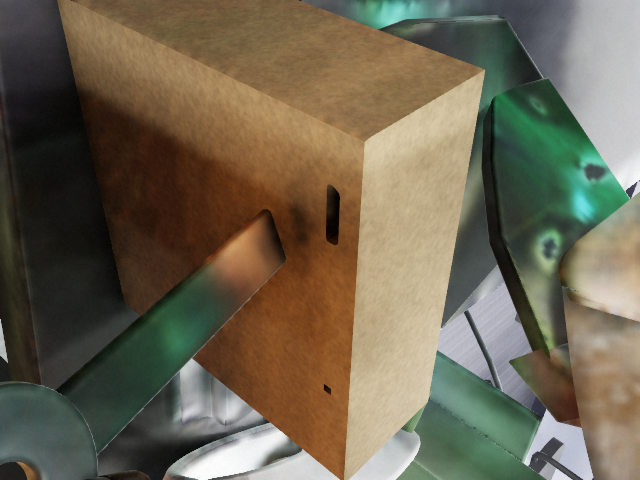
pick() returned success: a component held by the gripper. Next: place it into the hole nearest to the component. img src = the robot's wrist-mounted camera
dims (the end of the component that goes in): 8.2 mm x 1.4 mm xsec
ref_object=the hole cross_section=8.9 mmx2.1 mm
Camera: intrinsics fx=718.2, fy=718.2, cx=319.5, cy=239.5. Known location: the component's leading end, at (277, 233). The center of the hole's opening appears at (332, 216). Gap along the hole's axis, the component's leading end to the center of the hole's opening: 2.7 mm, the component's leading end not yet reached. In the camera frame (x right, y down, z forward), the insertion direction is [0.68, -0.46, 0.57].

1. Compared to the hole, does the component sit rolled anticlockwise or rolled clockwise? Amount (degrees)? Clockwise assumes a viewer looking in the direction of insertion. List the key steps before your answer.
Across its leading end, its midline runs from (268, 206) to (286, 259)
Matched to the hole, that would run from (278, 208) to (277, 257)
So it's rolled about 22° anticlockwise
=> 22° anticlockwise
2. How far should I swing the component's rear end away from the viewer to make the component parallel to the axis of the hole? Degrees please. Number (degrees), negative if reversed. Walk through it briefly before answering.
If it were straight, the component would be seen about 58° from end-on
It's seen about 46° from end-on
Its rear end leans 58 - 46 = 12° toward the viewer, so its leading end points away from the viewer
=> 12
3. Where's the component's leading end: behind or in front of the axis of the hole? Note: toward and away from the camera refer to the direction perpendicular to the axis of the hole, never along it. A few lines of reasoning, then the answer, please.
Leading end at (277, 233), hole at (332, 216)
Gap along the axis ≈ 2.7 mm
Pushed straight in, it lands at (292, 224)
Its miss has a component of 38.4 px away from the viewer
Scale that way ≈ 4.53 px/mm
Offset = 38.4 / 4.53 = 8.5 mm
=> behind
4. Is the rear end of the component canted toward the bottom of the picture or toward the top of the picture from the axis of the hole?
down
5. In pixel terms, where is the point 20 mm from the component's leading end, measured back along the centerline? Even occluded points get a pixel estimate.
(184, 325)
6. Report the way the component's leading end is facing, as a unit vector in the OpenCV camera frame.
[0.47, -0.51, 0.72]
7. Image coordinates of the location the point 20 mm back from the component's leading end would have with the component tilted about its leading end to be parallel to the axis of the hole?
(152, 313)
